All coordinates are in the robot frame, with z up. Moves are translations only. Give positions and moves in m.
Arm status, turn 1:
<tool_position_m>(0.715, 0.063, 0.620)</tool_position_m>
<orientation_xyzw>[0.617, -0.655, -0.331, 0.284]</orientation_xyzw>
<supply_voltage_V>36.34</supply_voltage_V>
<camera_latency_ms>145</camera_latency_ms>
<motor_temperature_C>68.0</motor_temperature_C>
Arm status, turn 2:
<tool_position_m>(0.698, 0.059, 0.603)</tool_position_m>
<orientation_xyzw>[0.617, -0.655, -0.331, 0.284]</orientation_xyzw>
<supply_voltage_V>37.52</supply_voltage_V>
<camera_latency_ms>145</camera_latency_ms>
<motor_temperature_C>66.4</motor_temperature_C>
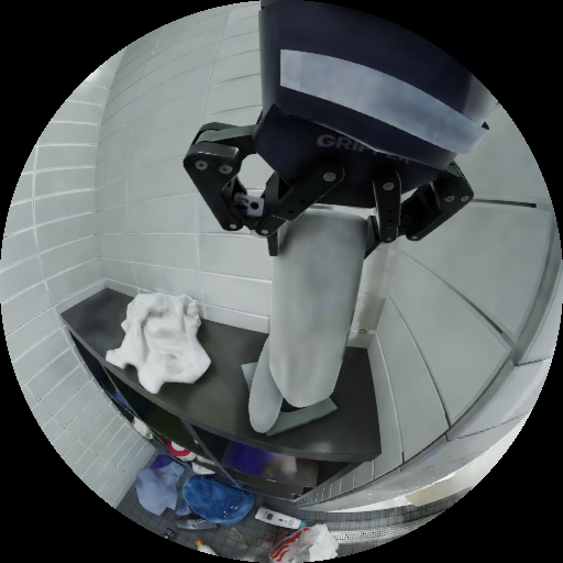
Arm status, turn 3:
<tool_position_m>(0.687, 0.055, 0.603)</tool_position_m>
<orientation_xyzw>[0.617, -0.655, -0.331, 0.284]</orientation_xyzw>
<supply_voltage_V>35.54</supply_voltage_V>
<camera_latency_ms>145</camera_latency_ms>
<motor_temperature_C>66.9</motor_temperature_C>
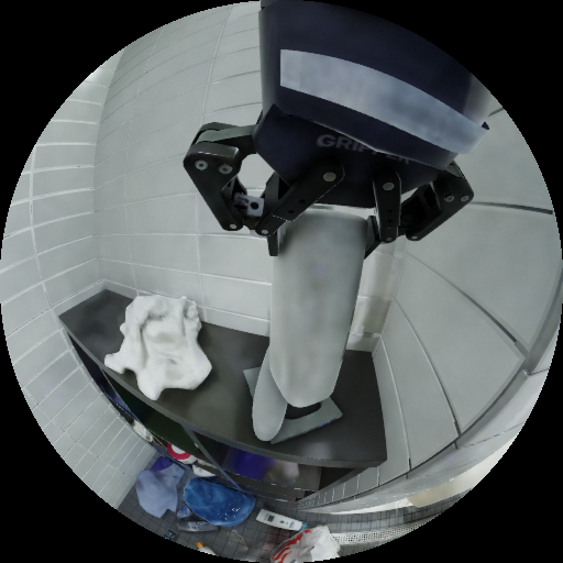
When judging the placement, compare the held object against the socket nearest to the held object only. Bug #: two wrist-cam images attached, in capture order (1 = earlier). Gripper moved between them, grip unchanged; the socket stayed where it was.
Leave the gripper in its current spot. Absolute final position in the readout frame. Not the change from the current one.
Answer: (0.687, 0.055, 0.603)

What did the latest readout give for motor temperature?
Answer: 66.9 C

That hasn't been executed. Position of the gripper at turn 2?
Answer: (0.698, 0.059, 0.603)
